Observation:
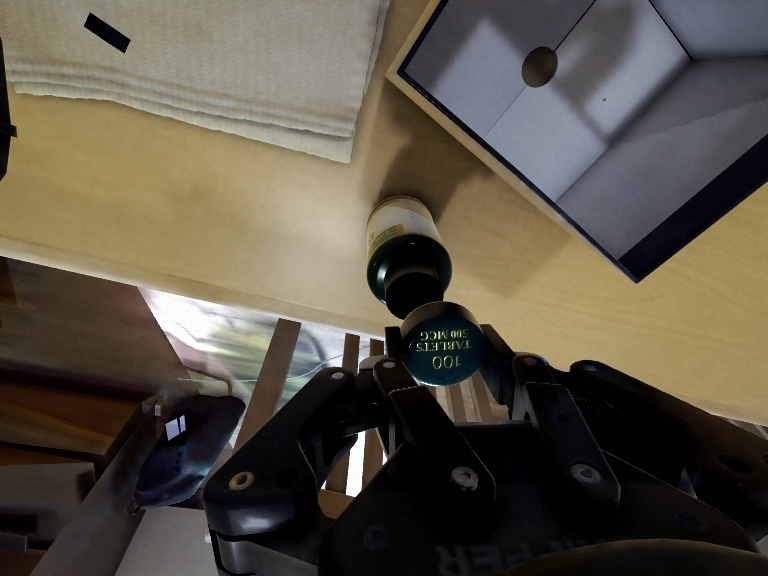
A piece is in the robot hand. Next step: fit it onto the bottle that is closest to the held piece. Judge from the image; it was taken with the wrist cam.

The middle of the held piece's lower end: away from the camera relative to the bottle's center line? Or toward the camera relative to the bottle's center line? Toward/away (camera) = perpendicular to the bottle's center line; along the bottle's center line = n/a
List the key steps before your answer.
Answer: Leading end at x=438, y=335, bottle at x=414, y=297
Gap along the axis ≈ 20.4 mm
Pushed straight on, it lands at x=432, y=311
Its miss has a component of 17.0 px away from the camera
Scale that way ≈ 1.53 px/mm
Offset = 17.0 / 1.53 = 11.1 mm
Answer: Away
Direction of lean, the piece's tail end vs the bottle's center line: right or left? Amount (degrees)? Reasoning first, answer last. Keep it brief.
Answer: Leading end at x=438, y=335
10 mm back along its center line: x=441, y=348
If it were straight, that would be at x=442, y=349
The difference has a component of 0.4 px left
At about 2.18 px/mm, that's 0.4 / 2.18 = 0.2 mm
Its tail end leans asin(0.2 / 10) = 1° that way, so its leading end points right
Answer: Left, 1°
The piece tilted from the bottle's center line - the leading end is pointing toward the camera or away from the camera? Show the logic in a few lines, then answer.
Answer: Leading end at x=438, y=335
10 mm back along its center line: x=441, y=348
If it were straight, that would be at x=442, y=349
The difference has a component of 1.3 px toward the camera
At about 1.61 px/mm, that's 1.3 / 1.61 = 0.8 mm
Its tail end leans asin(0.8 / 10) = 5° that way, so its leading end points away from the camera
Answer: Away
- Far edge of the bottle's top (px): x=420, y=320
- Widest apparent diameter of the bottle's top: 59 px
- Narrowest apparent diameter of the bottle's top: 48 px
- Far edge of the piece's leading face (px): x=445, y=365
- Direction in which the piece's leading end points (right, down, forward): [0.00, -0.46, 0.89]
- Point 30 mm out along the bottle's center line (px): x=422, y=334
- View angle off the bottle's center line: 34°
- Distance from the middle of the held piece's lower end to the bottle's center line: 13.3 mm
